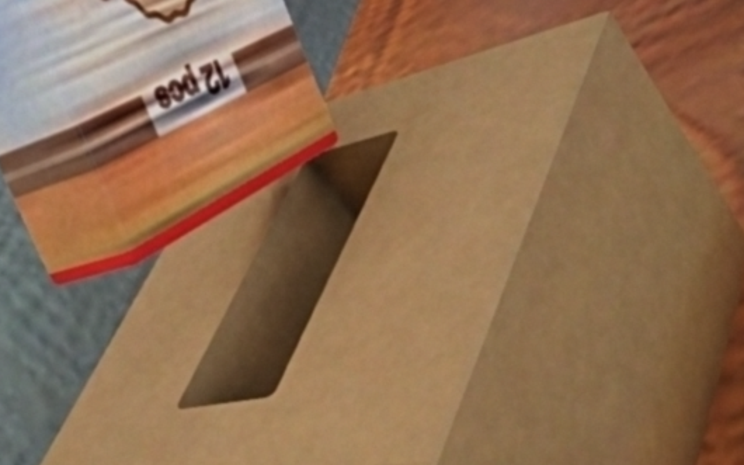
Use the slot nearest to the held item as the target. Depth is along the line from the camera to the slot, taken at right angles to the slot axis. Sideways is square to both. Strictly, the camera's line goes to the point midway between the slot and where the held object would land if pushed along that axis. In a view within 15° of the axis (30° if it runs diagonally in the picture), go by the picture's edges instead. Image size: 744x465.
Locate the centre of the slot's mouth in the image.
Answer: [291, 264]

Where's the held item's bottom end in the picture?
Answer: [206, 210]

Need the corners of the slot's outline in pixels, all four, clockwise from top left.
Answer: [306, 156], [400, 129], [273, 396], [174, 410]

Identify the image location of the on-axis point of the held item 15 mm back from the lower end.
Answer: [162, 109]

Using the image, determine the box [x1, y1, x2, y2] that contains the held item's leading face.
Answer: [51, 140, 343, 289]

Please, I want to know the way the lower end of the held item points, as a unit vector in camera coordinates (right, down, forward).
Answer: [0.38, 0.90, 0.23]

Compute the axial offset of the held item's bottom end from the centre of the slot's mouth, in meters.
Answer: 0.0129

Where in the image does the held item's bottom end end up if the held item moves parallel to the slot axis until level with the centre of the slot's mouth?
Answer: [261, 272]

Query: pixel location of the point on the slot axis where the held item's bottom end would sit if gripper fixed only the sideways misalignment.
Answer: [236, 201]

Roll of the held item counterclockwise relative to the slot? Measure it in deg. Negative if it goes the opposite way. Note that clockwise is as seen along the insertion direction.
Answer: 1

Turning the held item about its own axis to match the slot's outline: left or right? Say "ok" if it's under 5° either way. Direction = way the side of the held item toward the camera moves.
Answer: ok

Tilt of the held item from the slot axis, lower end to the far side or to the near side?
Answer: near side

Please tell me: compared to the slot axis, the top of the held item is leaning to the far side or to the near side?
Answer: far side

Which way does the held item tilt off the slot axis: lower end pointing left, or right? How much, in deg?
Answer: 18° left

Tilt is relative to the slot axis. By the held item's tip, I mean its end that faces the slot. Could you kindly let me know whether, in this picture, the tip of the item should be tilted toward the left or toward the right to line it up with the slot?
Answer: The tip should be tilted toward the right.

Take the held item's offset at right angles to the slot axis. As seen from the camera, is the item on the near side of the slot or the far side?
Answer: far

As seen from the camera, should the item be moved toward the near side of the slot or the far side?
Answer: near
